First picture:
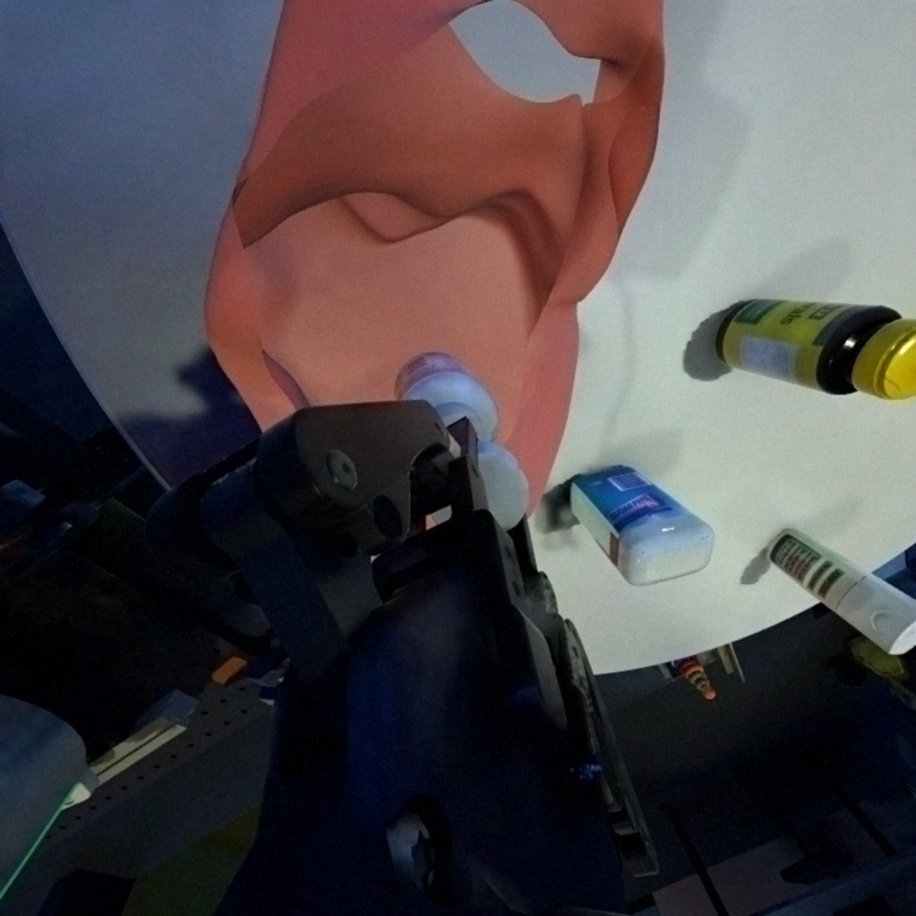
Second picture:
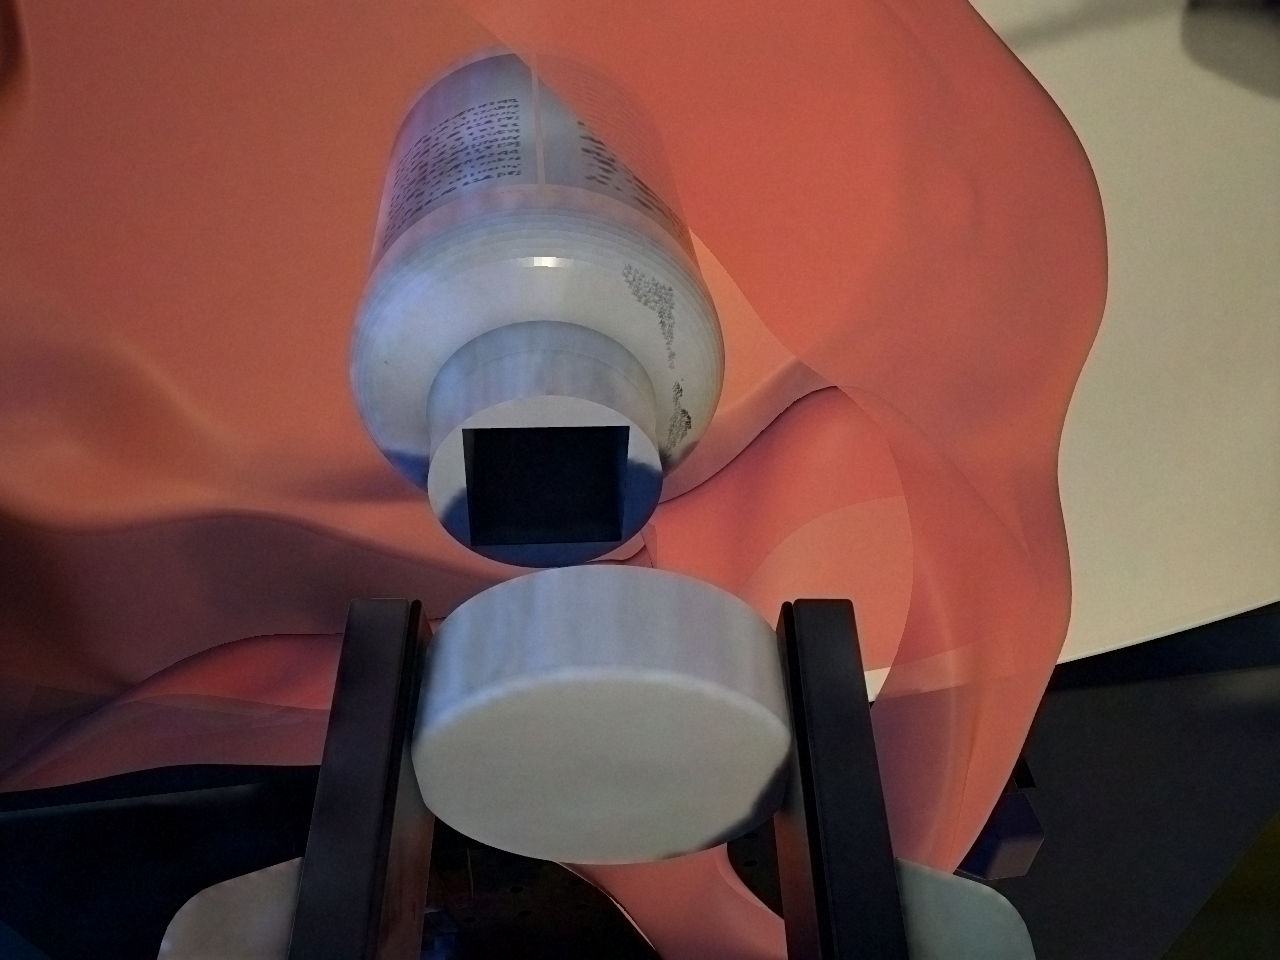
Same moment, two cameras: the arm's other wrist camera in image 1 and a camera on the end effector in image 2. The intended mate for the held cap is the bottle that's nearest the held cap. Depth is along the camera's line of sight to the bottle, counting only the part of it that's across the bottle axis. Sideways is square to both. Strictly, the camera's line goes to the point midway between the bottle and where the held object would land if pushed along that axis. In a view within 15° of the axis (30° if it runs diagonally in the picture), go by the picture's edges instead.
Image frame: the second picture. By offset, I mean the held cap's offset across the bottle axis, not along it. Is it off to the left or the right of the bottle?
right

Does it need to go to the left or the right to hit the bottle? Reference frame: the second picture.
left

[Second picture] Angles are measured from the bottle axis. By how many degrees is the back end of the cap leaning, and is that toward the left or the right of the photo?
4.9°, toward the left.

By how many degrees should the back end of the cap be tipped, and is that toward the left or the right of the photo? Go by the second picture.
4.9°, toward the right.

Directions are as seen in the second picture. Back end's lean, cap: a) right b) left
b

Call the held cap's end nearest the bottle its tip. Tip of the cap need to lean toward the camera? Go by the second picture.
No

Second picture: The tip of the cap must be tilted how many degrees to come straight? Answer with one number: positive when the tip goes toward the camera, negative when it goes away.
-2.4°
